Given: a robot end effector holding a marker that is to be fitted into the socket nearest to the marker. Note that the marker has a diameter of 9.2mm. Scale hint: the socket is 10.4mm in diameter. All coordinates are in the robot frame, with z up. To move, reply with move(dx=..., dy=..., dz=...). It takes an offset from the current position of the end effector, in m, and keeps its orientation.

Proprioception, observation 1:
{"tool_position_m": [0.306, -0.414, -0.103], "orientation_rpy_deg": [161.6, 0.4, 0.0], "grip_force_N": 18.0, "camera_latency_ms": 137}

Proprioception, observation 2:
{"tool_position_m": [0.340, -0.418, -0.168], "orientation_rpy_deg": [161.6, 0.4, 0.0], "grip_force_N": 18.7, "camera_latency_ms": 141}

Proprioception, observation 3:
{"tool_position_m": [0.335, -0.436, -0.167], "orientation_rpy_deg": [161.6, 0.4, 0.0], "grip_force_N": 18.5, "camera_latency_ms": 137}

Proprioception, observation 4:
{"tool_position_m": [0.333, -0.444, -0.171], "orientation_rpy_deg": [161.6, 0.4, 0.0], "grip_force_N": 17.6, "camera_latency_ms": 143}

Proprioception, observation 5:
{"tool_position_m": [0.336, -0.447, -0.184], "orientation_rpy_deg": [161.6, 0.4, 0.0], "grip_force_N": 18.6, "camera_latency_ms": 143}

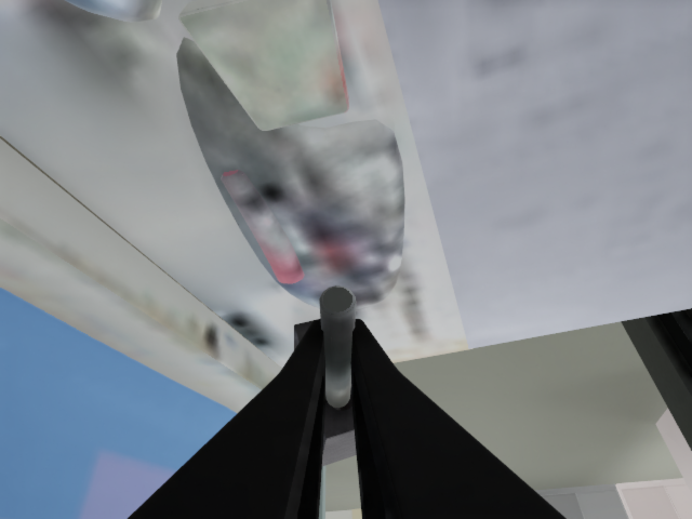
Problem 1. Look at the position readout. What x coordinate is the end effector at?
0.336
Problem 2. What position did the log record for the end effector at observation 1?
[0.306, -0.414, -0.103]
